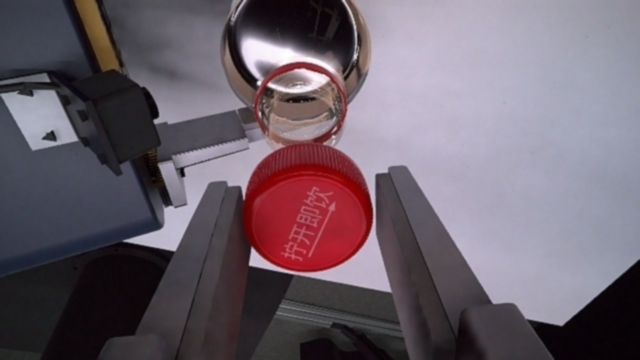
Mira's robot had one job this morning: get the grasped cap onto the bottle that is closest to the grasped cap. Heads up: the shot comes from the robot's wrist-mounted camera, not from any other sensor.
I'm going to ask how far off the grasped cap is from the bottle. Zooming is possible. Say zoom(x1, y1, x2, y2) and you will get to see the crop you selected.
zoom(140, 50, 380, 290)
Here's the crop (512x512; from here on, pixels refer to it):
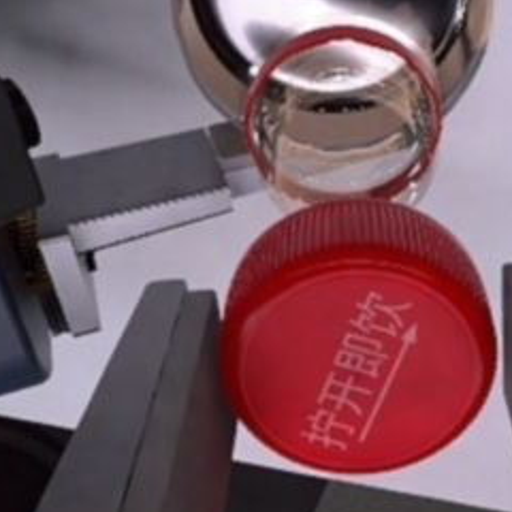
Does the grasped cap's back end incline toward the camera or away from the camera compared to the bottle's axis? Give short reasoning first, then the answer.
Leading end at x=356, y=312
10 mm back along its center line: x=359, y=361
If it were straight, that would be at x=361, y=372
The difference has a component of 10.1 px toward the camera
At about 6.89 px/mm, that's 10.1 / 6.89 = 1.5 mm
Its back end leans asin(1.5 / 10) = 9° that way, so its leading end points away from the camera
Final answer: toward
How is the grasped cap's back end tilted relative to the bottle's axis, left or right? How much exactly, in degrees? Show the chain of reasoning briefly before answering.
Leading end at x=356, y=312
10 mm back along its center line: x=359, y=361
If it were straight, that would be at x=361, y=372
The difference has a component of 1.5 px left
At about 9.36 px/mm, that's 1.5 / 9.36 = 0.2 mm
Its back end leans asin(0.2 / 10) = 1° that way, so its leading end points right
Final answer: left, 1°
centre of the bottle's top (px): x=347, y=167
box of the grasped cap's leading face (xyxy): [228, 195, 484, 415]
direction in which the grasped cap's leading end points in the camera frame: [-0.05, -0.48, 0.87]
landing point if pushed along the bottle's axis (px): x=345, y=170
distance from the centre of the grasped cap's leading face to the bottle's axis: 0.5 mm
